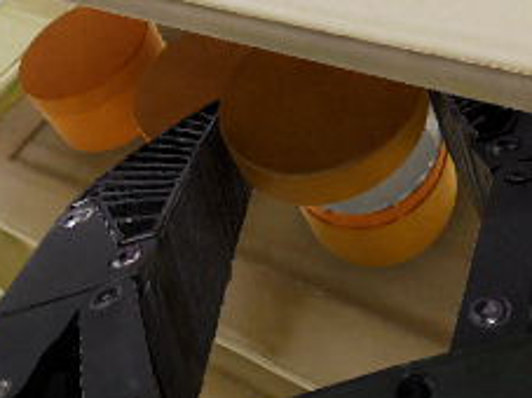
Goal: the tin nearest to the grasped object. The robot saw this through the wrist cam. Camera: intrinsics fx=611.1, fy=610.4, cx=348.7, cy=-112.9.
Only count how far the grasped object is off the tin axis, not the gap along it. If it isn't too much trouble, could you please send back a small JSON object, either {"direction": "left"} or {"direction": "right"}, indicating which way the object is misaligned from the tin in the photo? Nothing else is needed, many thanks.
{"direction": "left"}
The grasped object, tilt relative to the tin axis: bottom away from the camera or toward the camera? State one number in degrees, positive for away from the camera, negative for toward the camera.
-4
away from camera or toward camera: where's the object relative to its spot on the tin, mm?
toward camera, 13.8 mm
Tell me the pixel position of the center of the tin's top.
(361, 132)
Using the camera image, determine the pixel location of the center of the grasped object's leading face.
(329, 109)
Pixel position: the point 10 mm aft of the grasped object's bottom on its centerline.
(319, 83)
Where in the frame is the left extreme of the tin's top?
(283, 165)
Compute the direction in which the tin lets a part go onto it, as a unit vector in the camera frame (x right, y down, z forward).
[0.22, 0.81, 0.55]
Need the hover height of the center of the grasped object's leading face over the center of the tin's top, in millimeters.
32.9 mm
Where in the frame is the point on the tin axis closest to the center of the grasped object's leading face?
(336, 62)
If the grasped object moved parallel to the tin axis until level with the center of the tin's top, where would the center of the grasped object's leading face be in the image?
(355, 179)
